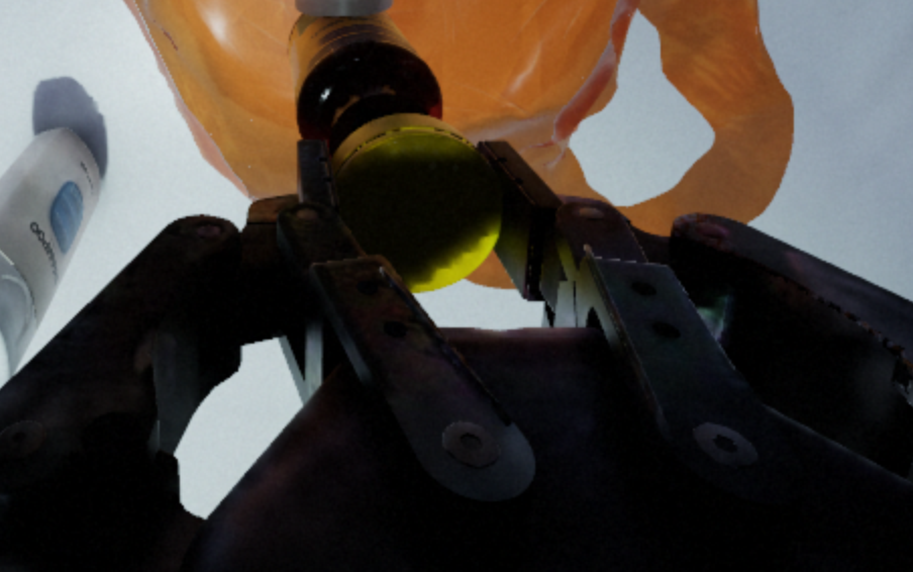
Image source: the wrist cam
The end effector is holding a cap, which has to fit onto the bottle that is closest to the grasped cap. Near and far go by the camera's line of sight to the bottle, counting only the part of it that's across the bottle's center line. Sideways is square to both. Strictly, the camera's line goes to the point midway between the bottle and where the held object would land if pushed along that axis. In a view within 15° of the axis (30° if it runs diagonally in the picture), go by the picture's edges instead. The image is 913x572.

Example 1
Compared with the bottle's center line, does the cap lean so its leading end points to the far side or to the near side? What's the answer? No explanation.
Far side
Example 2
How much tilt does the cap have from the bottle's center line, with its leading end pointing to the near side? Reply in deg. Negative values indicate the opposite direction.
-4
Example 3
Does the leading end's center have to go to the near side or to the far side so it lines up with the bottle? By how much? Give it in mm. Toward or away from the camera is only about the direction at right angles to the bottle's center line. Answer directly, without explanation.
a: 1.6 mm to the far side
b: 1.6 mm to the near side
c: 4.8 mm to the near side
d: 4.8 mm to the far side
d
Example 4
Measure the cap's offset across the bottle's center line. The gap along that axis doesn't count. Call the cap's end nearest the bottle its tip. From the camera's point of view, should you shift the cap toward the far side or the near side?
The far side
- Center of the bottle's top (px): (382, 143)
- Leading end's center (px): (403, 189)
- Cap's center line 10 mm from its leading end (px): (412, 208)
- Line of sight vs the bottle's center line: 27 degrees
